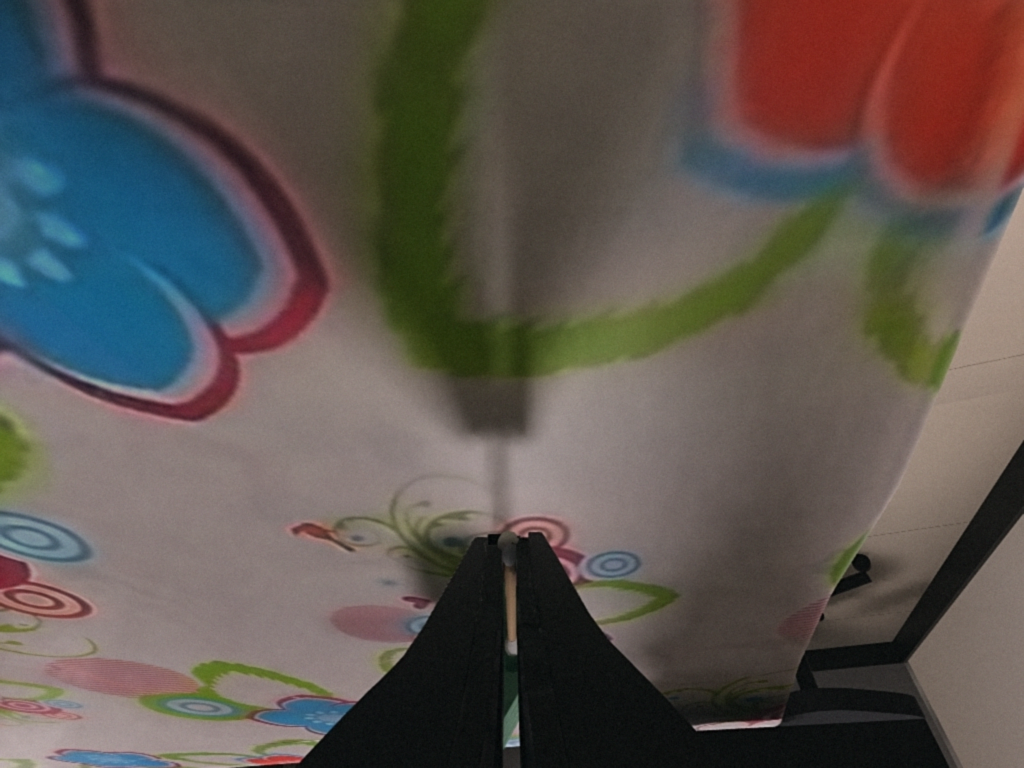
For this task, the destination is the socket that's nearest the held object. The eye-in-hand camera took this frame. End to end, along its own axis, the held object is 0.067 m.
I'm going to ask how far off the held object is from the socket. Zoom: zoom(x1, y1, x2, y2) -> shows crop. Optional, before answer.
zoom(460, 590, 560, 690)
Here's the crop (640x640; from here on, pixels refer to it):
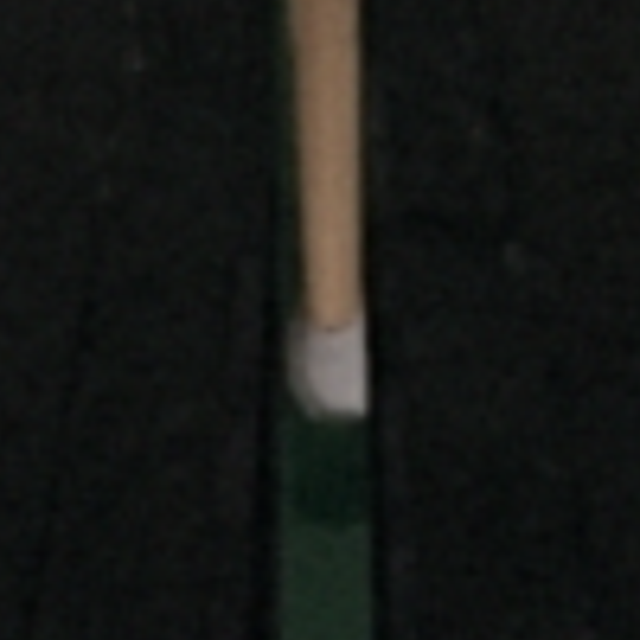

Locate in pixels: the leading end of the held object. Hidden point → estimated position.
[336, 391]

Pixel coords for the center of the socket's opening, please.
[334, 460]

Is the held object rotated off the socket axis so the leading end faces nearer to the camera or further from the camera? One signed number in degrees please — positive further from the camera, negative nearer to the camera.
1

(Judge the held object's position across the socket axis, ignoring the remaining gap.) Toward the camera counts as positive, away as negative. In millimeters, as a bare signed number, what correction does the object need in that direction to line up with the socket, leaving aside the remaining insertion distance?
2

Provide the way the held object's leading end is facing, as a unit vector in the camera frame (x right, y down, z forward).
[0.01, 0.69, 0.73]

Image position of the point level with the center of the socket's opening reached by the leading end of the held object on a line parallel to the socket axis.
[335, 396]
